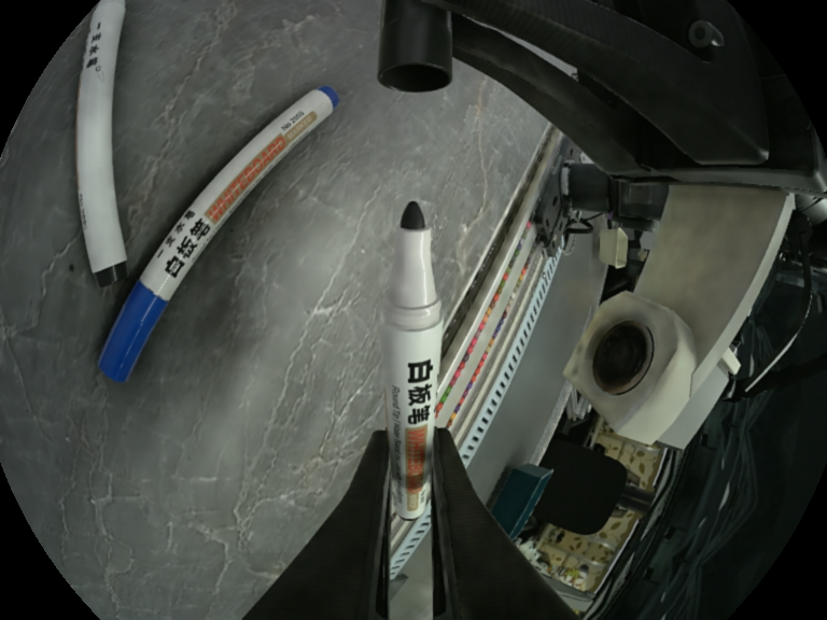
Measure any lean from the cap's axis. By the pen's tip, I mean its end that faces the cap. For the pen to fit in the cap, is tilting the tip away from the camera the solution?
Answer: Yes
